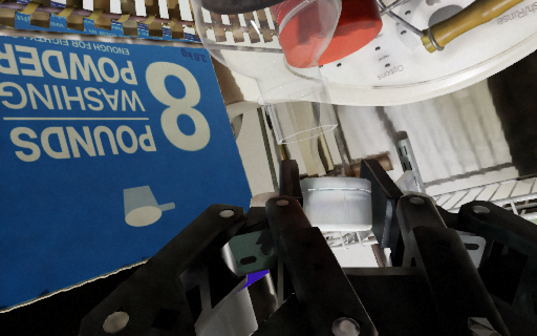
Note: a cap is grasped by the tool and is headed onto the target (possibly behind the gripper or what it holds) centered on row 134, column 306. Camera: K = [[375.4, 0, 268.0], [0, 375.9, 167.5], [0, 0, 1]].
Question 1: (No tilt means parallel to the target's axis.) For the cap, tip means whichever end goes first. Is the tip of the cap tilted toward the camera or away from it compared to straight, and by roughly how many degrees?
Away from the camera, 9°
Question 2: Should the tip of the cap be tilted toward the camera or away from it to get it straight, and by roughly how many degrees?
Toward the camera, 9°
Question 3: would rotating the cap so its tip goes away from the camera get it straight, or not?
no
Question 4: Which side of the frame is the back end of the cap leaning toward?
Left
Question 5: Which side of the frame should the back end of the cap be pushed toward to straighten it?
Right
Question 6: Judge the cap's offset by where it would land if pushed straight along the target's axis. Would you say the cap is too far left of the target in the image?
No
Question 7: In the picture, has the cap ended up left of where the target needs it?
No
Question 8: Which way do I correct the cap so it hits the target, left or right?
left
